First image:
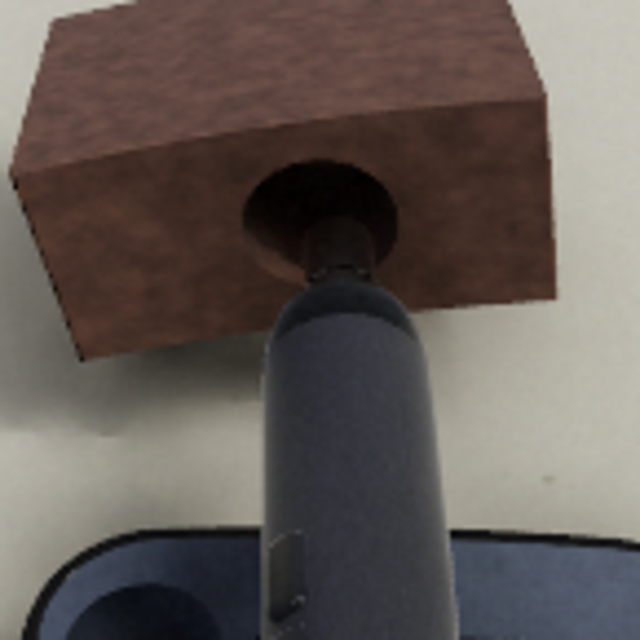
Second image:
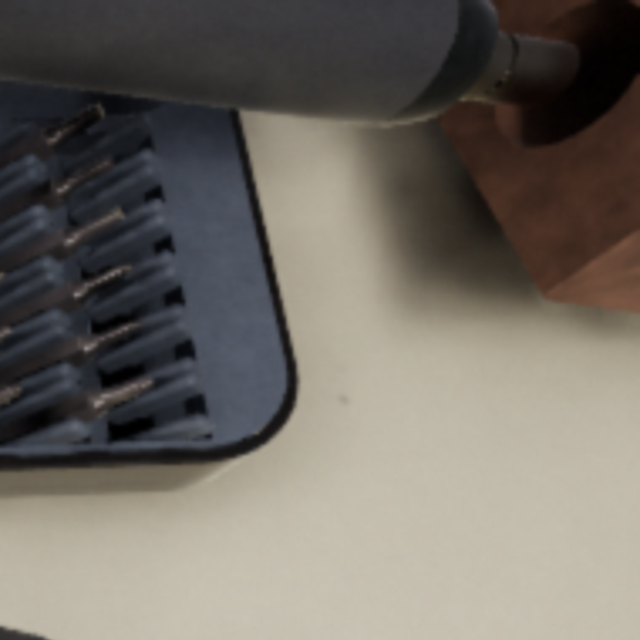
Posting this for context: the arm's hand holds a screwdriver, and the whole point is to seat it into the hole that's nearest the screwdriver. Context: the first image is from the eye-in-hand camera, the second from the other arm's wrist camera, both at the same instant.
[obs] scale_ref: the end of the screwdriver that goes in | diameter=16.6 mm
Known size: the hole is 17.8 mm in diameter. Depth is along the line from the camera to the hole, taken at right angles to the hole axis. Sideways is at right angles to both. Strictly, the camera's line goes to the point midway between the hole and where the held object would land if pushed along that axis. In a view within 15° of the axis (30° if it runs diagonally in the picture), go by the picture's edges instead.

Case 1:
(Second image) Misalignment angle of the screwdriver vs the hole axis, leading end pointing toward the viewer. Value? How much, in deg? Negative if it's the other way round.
2
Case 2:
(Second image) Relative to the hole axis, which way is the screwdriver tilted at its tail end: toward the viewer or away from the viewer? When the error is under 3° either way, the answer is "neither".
neither
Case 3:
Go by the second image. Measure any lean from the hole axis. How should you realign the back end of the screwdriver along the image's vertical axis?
Tilt it up
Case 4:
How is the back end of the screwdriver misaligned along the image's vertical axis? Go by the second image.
Tilted down
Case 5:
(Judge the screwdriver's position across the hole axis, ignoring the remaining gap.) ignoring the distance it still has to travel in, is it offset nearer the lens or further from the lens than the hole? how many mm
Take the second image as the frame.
nearer the lens, 2 mm
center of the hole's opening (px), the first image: [320, 225]
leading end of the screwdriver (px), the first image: [338, 241]
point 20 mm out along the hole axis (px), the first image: [327, 319]
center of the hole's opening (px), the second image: [567, 75]
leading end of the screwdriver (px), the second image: [550, 76]
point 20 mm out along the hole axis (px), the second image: [453, 52]
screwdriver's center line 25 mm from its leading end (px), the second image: [392, 53]
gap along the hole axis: 5 mm
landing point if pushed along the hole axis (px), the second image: [577, 81]
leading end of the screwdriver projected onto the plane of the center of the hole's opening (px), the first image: [336, 220]
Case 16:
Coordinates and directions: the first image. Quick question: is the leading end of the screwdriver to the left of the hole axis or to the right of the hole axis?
right
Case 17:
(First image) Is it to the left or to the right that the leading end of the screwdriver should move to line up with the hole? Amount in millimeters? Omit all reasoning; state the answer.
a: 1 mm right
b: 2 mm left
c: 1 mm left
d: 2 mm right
b
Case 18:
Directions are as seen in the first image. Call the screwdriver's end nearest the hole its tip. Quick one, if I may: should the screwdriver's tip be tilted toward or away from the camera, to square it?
Away
